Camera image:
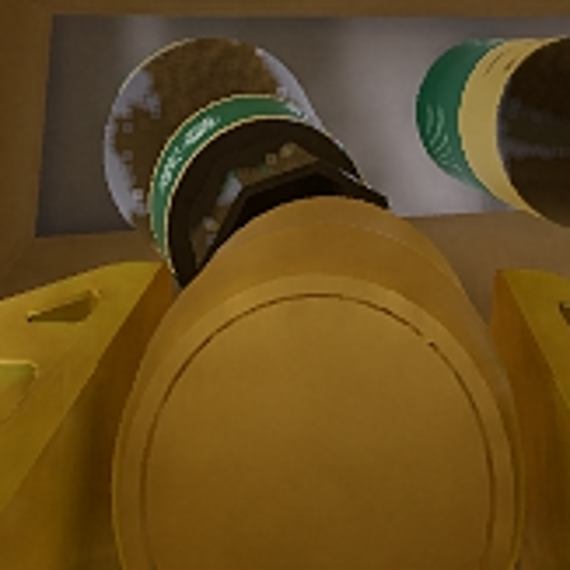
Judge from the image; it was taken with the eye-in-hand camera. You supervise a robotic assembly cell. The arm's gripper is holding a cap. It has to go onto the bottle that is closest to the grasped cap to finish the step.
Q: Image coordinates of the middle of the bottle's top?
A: [306, 273]
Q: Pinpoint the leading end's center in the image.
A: [328, 352]
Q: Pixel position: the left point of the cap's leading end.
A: [181, 354]
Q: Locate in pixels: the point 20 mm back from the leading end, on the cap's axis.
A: [322, 418]
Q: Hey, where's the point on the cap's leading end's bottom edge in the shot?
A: [328, 524]
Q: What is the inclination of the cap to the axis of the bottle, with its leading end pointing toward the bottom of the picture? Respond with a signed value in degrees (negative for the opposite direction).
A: 3
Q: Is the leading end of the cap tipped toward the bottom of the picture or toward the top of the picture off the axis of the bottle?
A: Down
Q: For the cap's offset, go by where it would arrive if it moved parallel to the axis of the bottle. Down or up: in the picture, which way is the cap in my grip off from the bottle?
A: down
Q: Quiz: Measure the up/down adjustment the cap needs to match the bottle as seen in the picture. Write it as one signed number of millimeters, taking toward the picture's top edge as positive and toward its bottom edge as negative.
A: +4.9 mm
